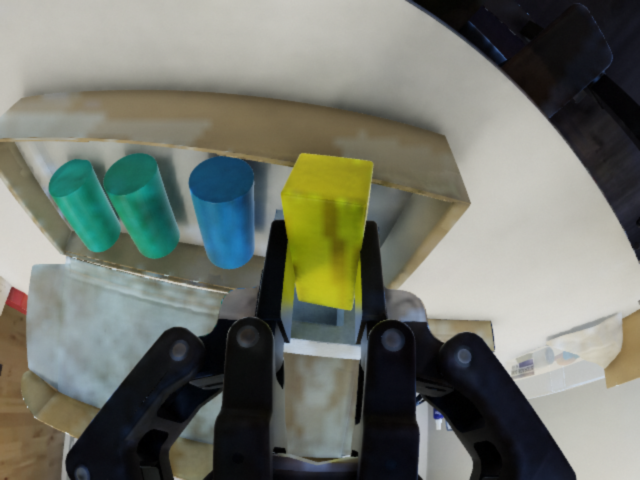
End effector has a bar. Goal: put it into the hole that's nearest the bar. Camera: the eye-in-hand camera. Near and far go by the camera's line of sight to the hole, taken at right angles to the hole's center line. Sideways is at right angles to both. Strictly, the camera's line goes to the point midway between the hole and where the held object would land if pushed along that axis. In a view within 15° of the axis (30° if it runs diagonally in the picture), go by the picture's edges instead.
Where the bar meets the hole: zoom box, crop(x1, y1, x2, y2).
crop(240, 120, 480, 360)
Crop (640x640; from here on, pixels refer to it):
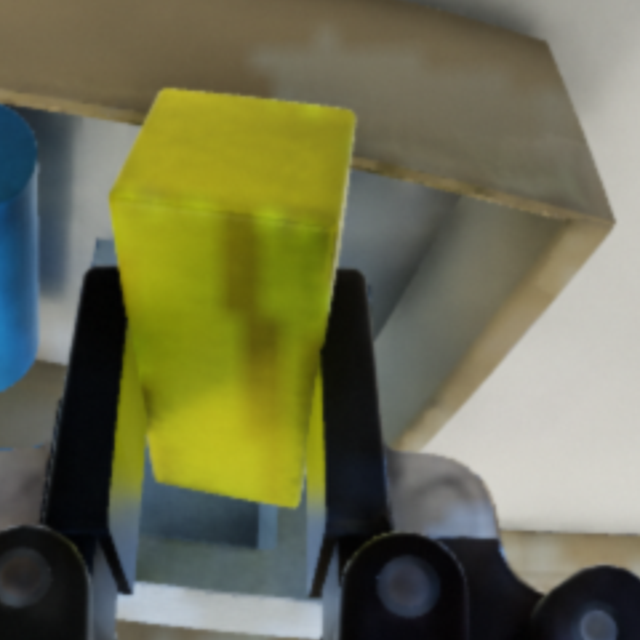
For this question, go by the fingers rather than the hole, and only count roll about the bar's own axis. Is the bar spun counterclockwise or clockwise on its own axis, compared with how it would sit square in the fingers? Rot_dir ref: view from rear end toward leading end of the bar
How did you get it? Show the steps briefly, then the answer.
Across its leading end, its midline runs from (169, 430) to (308, 455)
Square in the fingers, that would run from (166, 441) to (309, 444)
So it's rolled about 11° clockwise
Answer: clockwise
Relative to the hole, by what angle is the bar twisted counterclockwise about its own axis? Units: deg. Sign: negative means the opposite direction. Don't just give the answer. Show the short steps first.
Across its leading end, its midline runs from (169, 430) to (308, 455)
Matched to the hole, that would run from (167, 440) to (309, 445)
So it's rolled about 9° clockwise
Answer: -9
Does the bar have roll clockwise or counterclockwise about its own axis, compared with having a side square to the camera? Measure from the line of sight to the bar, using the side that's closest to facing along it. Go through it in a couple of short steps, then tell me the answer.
Across its leading end, its midline runs from (169, 430) to (308, 455)
Square to the camera, that would run from (166, 442) to (309, 443)
So it's rolled about 11° clockwise
Answer: clockwise
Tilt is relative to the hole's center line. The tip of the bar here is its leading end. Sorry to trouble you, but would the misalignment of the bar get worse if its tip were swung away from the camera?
No
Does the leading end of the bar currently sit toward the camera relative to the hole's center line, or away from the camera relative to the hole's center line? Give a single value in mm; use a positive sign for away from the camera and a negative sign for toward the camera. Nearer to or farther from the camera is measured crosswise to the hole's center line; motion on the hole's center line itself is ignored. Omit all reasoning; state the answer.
+1.8
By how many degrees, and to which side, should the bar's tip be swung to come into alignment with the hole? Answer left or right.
13 degrees, left
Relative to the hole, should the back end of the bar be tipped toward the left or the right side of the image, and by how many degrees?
Toward the right side, 13 degrees
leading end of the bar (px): (238, 443)
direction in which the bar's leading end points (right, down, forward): [0.02, 0.64, 0.76]
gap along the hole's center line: 13.9 mm
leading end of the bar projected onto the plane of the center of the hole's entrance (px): (222, 474)
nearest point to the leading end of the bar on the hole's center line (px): (216, 443)
